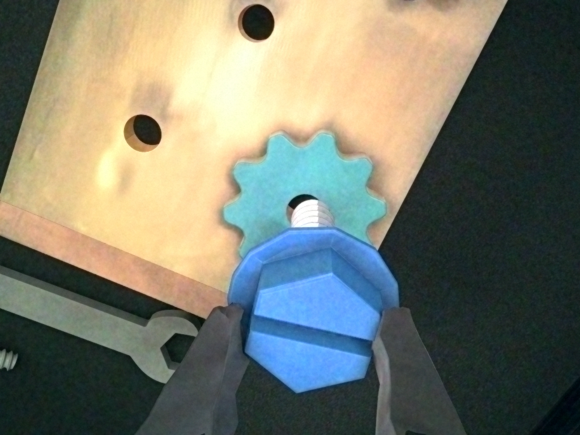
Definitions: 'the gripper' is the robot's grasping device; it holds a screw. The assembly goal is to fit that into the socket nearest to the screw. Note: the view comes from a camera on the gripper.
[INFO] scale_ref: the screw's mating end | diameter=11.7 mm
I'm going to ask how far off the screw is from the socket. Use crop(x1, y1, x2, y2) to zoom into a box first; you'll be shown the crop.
crop(190, 120, 380, 310)
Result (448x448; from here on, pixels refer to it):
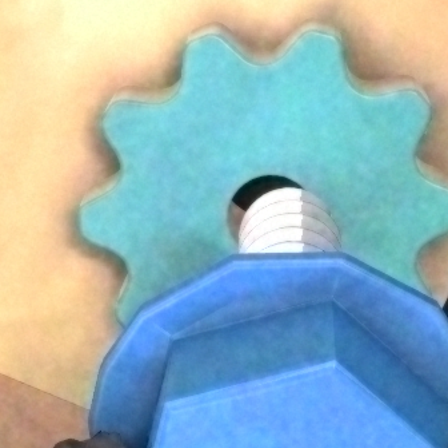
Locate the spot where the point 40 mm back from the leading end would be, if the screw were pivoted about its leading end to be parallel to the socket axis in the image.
[287, 364]
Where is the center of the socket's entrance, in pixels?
[271, 217]
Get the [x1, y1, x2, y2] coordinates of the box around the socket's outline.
[228, 176, 314, 257]
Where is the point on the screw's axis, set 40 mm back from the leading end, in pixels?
[287, 394]
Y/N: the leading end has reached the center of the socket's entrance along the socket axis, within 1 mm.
No
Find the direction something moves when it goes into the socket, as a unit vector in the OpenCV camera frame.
[0.03, -0.31, 0.95]
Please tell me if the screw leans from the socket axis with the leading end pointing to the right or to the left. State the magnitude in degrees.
0°
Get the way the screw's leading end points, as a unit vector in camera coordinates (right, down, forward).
[0.03, -0.38, 0.92]
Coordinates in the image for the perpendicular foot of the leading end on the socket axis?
[268, 302]
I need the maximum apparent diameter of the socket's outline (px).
86 px
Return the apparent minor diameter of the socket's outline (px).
82 px
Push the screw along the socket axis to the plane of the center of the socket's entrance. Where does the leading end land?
[287, 153]
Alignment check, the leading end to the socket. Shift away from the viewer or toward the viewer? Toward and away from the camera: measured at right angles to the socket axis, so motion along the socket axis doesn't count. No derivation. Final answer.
Away
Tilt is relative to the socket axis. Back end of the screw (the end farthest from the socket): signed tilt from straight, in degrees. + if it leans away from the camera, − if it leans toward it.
4°
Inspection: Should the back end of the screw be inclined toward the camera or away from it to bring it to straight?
The back end should be inclined 4° toward the camera.
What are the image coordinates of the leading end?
[287, 227]
